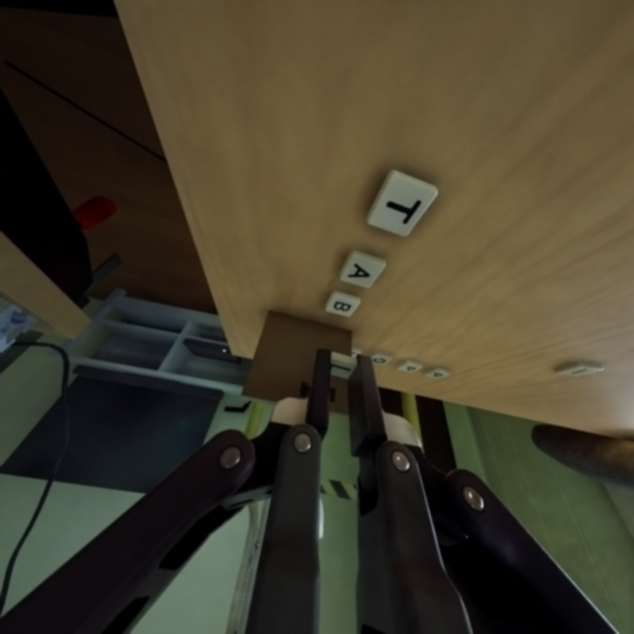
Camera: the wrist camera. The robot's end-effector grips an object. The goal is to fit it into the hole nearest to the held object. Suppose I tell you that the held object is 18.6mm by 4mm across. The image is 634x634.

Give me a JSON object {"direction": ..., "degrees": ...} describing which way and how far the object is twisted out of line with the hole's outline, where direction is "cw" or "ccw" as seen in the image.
{"direction": "cw", "degrees": 7}
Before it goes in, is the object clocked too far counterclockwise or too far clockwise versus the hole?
clockwise
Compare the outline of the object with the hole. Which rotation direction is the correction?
Counterclockwise
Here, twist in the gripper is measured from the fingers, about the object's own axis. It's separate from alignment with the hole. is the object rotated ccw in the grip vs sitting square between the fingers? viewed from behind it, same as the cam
no
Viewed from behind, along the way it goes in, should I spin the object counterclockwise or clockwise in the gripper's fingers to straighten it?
counterclockwise
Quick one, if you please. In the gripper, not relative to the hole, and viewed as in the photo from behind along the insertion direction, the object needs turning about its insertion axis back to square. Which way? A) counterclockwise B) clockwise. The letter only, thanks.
A
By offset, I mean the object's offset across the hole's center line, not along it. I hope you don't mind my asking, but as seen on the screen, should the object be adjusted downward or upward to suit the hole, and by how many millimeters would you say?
Downward, 5.6 mm
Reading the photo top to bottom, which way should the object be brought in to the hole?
Toward the bottom
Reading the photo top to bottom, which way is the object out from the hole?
Toward the top
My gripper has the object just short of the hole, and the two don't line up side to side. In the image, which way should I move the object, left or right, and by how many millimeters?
Left, 3.1 mm
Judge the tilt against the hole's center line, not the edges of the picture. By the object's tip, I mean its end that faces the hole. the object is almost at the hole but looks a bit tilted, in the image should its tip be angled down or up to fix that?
its tip should be angled up.
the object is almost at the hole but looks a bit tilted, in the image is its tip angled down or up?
its tip is angled down.
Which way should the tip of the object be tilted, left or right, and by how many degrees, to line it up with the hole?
Left, 7 degrees
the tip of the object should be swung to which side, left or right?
left
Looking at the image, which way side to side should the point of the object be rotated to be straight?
Left
